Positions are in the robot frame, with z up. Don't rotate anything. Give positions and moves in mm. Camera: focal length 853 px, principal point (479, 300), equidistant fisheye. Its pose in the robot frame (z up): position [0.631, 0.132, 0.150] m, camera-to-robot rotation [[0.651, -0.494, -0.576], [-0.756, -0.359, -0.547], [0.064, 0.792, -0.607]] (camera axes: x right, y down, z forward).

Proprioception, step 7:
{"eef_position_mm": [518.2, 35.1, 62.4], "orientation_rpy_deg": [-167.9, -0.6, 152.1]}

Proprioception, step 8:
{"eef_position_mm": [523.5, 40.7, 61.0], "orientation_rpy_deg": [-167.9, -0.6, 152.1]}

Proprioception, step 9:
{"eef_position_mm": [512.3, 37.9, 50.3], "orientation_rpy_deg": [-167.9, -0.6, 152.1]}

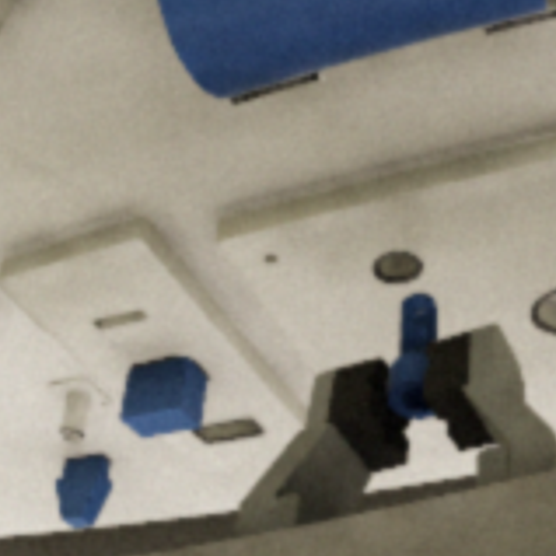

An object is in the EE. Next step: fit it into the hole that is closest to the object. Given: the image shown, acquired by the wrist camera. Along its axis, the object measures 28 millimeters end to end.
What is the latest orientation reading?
[-167.9, -0.6, 152.1]
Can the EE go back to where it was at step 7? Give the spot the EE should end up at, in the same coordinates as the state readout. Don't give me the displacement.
[518.2, 35.1, 62.4]
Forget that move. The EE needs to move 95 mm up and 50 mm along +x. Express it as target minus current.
[50.0, 0.0, 95.0]
